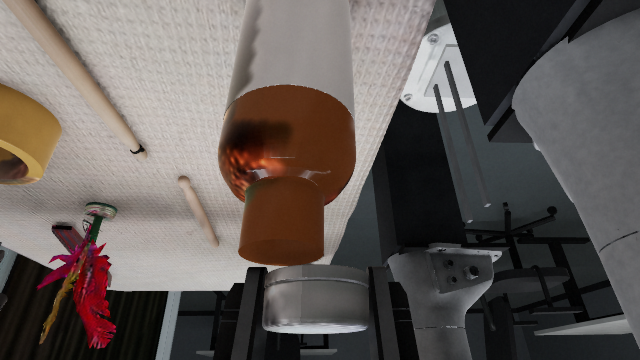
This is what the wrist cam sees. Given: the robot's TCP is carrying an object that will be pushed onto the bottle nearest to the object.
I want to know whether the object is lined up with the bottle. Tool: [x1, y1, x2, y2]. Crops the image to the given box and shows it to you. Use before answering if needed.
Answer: [170, 80, 450, 360]
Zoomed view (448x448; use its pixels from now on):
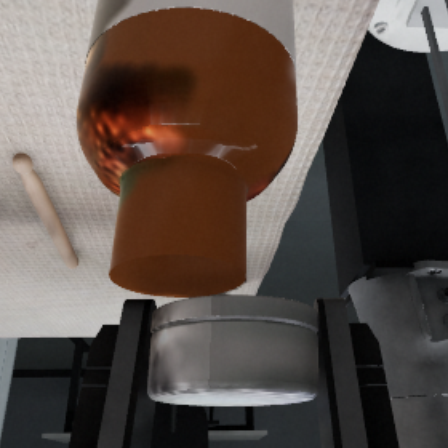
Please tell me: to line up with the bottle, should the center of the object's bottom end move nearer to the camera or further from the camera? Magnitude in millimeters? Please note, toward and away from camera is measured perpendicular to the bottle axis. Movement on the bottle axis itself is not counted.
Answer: Nearer, 2.4 mm
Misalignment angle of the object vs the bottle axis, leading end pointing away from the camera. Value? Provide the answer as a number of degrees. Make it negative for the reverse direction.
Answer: -1
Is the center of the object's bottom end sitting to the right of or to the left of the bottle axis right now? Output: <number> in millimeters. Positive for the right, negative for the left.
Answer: 14.3
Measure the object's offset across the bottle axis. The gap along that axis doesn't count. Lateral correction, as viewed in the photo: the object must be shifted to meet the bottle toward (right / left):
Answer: Left
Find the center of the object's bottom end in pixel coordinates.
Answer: (235, 315)
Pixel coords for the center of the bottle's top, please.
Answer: (178, 278)
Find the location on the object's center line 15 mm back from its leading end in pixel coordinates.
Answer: (235, 380)
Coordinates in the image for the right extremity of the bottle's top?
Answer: (246, 278)
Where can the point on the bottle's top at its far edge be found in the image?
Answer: (180, 297)
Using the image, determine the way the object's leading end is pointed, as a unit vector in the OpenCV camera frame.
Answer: [0.00, -0.88, 0.48]
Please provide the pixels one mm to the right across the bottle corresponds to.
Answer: 4.0
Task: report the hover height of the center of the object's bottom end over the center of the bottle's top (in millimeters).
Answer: 8.7 mm
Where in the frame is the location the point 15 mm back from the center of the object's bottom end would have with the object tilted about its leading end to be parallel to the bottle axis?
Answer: (236, 380)
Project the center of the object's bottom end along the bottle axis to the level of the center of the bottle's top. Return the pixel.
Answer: (234, 281)
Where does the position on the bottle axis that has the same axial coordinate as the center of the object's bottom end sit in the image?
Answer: (176, 313)
